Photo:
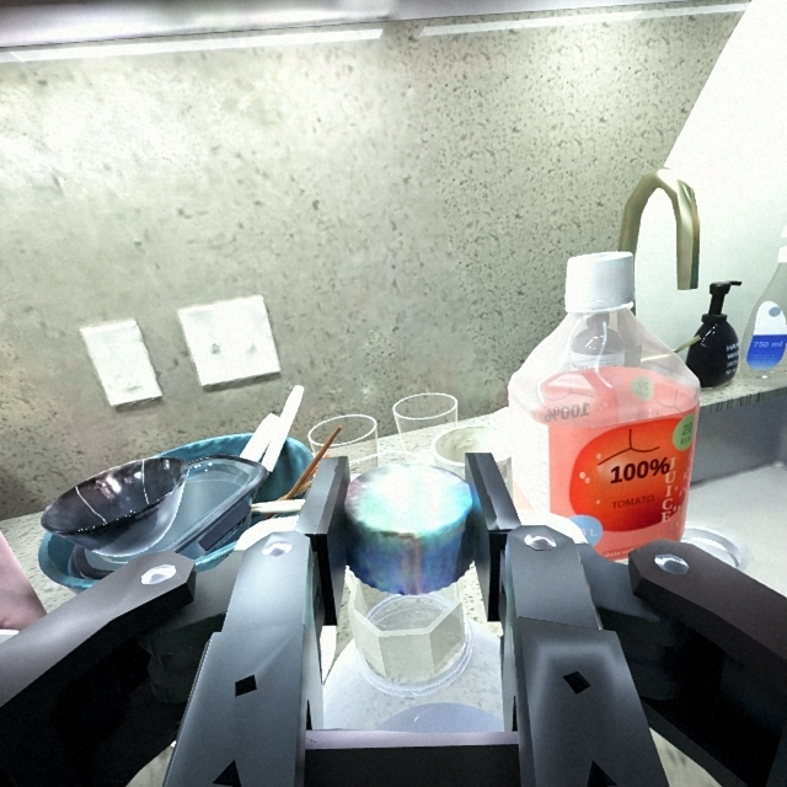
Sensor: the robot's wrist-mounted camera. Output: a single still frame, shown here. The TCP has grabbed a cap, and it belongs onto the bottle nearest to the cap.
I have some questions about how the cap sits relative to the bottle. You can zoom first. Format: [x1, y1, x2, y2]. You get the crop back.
[260, 440, 530, 710]
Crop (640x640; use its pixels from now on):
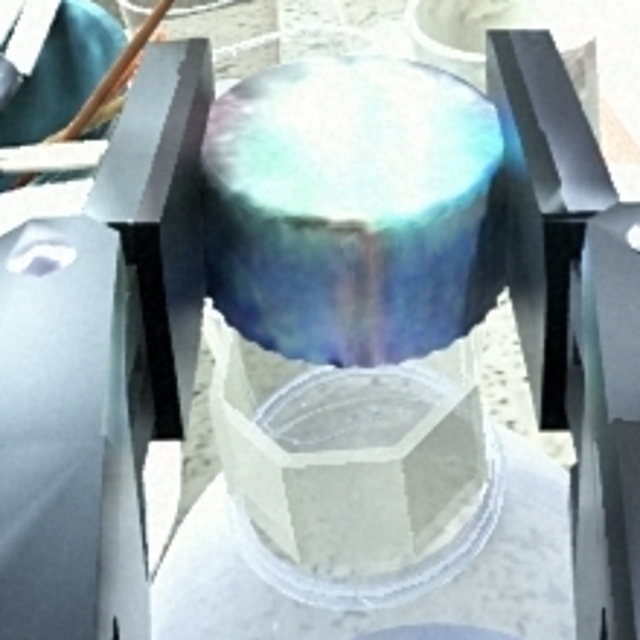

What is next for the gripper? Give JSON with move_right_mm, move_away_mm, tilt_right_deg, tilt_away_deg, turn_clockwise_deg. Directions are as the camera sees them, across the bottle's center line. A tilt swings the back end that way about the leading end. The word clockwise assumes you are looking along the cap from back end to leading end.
{"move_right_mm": -2.6, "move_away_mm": -9.8, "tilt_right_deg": -6, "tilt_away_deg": -1, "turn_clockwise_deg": 0}

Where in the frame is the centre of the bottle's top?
(343, 349)

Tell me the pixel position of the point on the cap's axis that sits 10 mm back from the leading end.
(351, 175)

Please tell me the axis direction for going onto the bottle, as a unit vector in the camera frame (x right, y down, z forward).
[0.14, 0.93, 0.35]

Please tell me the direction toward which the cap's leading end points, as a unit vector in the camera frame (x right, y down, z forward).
[0.03, 0.95, 0.32]

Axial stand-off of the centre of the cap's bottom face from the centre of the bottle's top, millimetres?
3.4 mm

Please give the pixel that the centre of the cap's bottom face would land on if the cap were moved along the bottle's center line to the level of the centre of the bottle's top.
(356, 278)
